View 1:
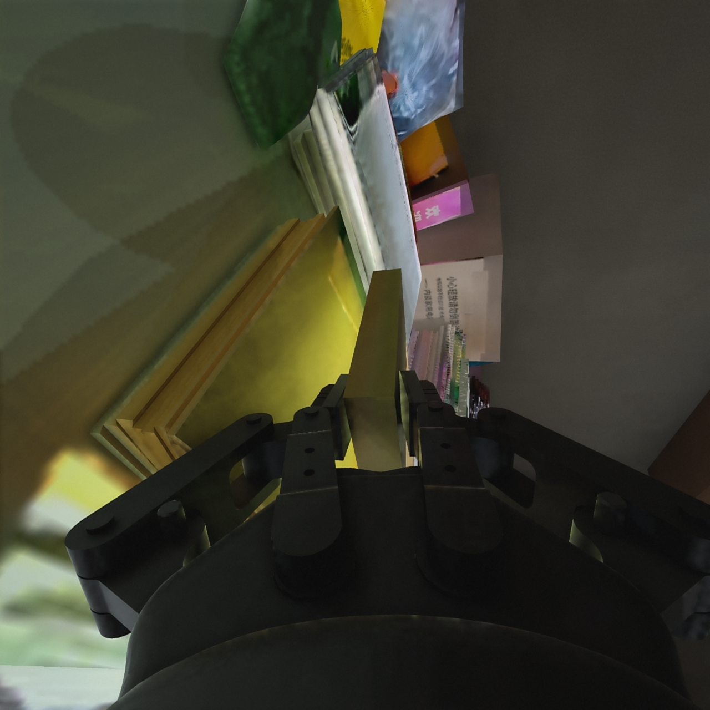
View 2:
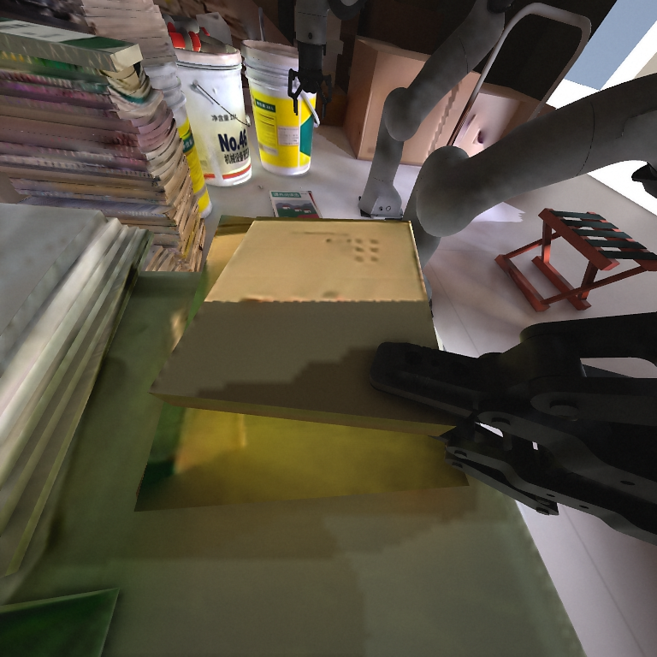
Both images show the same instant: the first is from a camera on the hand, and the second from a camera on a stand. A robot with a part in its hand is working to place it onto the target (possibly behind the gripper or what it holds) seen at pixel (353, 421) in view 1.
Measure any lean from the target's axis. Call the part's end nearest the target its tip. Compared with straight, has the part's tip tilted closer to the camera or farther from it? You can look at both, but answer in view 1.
Closer to the camera.
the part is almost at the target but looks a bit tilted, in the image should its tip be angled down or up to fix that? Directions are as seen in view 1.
its tip should be angled up.
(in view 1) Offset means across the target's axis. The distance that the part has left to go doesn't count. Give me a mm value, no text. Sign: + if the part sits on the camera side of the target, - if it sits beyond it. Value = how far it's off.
11.3
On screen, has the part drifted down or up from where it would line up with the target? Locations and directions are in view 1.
Down
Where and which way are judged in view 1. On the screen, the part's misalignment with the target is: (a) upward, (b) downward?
(b) downward
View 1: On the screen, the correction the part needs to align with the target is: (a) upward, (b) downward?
(a) upward
